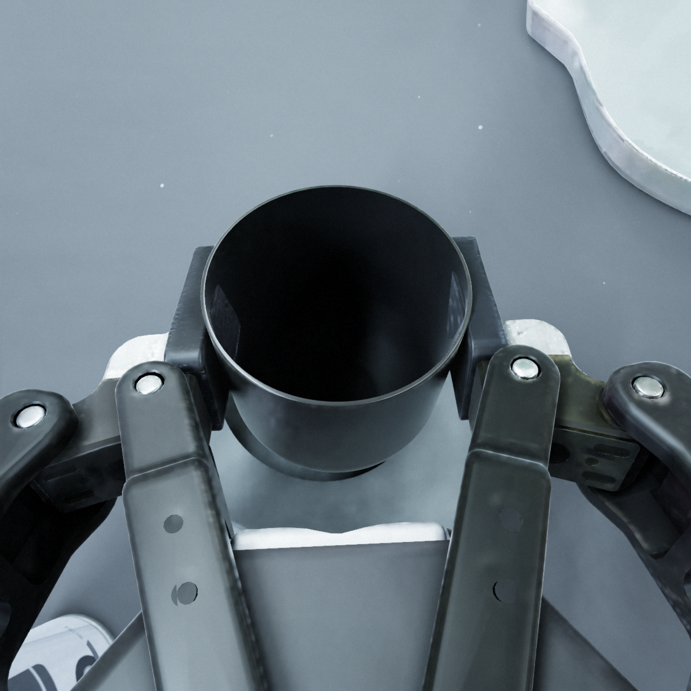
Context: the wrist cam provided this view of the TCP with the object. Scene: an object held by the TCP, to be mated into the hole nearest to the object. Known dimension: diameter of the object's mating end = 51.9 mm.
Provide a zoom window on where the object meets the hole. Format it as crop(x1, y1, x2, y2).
crop(160, 270, 550, 660)
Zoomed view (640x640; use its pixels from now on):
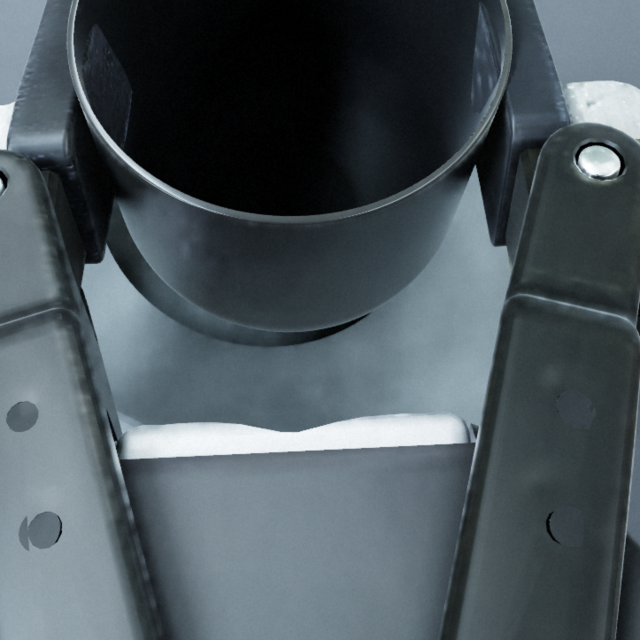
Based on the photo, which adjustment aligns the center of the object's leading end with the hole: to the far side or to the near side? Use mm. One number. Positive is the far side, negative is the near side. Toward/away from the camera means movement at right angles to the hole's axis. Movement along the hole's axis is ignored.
5.5
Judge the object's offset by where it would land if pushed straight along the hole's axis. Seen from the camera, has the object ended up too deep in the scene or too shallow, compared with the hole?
Too shallow
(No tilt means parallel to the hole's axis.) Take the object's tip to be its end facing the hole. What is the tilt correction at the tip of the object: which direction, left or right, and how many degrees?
Left, 9°
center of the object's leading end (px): [288, 209]
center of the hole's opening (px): [264, 182]
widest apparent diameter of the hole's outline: 333 px
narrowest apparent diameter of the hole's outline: 300 px
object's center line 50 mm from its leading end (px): [290, 35]
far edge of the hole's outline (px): [310, 51]
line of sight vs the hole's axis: 26°
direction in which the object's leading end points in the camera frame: [-0.02, 0.50, 0.86]
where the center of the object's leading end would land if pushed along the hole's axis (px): [284, 219]
